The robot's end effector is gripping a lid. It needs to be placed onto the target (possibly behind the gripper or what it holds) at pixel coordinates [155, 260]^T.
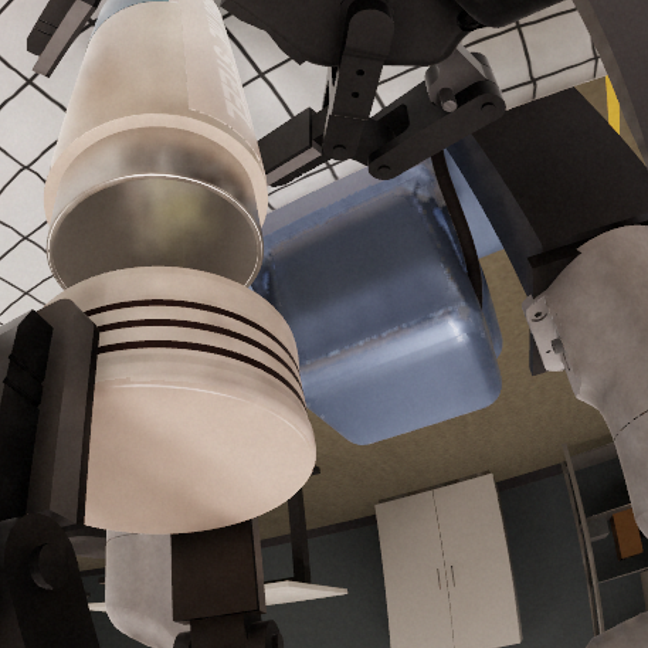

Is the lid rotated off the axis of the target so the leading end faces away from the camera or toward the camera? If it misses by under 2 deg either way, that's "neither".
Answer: Away

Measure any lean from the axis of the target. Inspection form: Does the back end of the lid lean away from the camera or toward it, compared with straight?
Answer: The back end leans 7° toward the camera.

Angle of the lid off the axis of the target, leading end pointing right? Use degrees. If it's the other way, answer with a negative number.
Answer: 0

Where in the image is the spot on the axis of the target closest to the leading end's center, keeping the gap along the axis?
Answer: (154, 360)

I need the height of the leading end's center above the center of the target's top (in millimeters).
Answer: 30.3 mm

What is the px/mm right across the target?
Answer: 4.0

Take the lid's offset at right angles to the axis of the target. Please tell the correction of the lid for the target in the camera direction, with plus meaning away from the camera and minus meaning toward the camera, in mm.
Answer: -5.6 mm

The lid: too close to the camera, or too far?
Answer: Too far

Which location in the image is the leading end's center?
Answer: (158, 374)

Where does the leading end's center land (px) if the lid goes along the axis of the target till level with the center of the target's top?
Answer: (158, 275)

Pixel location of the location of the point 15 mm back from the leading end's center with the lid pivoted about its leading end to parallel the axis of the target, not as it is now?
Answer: (158, 434)

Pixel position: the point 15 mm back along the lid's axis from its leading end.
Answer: (158, 429)

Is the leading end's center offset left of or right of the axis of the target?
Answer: Right

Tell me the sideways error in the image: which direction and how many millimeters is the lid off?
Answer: Right, 1.0 mm
